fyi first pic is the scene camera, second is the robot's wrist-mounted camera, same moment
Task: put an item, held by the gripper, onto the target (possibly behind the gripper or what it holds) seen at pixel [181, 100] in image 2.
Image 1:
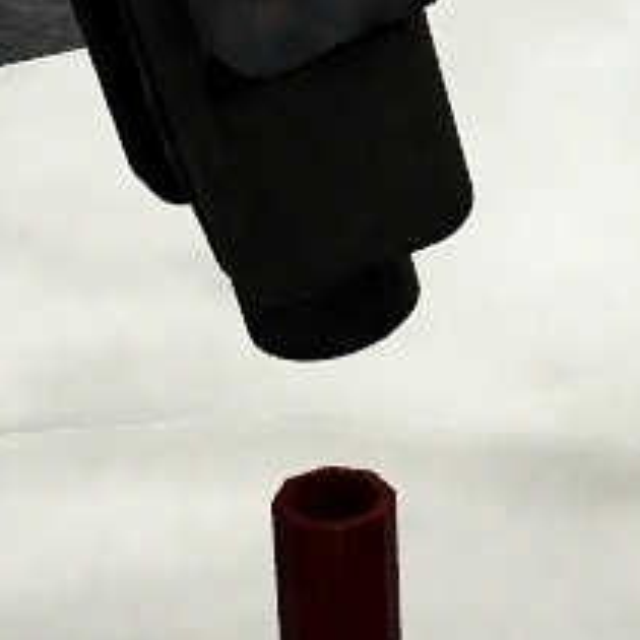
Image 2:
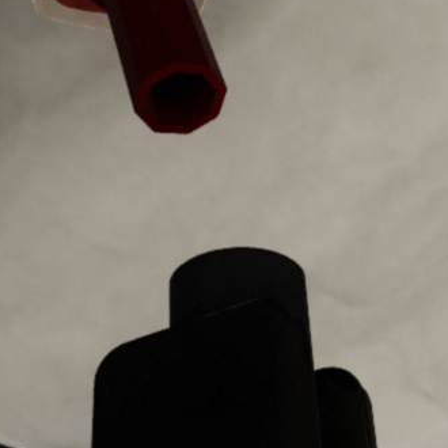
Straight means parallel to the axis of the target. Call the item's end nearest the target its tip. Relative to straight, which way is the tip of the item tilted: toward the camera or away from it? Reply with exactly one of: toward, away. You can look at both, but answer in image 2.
toward
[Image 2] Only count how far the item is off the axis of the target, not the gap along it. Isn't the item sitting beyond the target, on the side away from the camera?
Yes
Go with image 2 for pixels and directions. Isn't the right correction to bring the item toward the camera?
Yes
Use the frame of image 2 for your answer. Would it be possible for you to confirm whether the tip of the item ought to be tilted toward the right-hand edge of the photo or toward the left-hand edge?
It ought to be tilted toward the left-hand edge.
